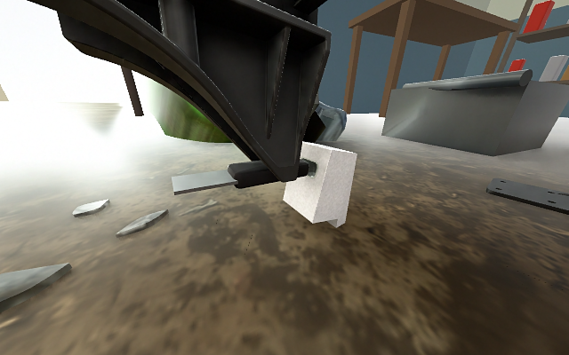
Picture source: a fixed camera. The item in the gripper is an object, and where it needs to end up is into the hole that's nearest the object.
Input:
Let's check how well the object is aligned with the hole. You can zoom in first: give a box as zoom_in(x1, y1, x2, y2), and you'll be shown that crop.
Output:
zoom_in(200, 60, 340, 200)
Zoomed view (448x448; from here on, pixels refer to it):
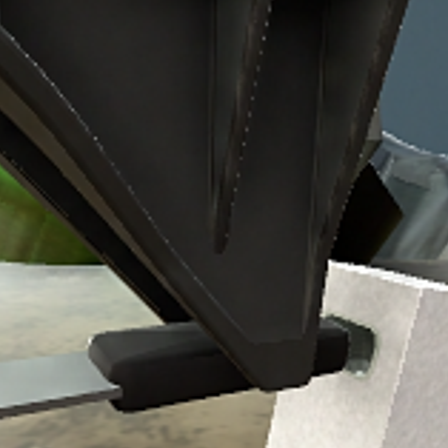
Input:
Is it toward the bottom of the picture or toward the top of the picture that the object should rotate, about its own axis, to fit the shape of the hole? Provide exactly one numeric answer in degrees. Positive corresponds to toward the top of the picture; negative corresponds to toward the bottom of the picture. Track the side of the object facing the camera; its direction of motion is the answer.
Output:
5.3
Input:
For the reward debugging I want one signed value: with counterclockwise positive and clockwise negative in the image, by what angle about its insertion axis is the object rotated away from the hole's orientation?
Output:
-5.3°
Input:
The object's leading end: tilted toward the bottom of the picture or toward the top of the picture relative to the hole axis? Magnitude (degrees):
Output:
Up, 10.1°
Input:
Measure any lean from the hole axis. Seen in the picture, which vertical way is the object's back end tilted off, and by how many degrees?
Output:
Down, 10.1°
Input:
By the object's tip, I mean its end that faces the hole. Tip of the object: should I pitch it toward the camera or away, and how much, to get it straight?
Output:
Away, 1.8°
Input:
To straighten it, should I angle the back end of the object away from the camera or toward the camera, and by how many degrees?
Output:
Toward the camera, 1.8 degrees
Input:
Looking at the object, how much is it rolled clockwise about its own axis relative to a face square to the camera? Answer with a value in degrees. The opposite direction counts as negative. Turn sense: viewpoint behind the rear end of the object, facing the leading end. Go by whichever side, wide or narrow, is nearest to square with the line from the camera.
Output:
26.0
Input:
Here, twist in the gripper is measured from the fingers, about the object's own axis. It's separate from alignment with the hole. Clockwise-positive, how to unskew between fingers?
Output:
-10.2°
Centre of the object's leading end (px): (329, 338)
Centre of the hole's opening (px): (344, 344)
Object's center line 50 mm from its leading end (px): (128, 369)
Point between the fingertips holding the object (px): (257, 377)
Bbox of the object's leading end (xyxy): [307, 310, 354, 366]
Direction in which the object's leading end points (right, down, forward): [0.84, -0.16, 0.52]
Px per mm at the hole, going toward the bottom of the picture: 4.0
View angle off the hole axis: 48.1°
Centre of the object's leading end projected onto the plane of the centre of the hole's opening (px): (353, 339)
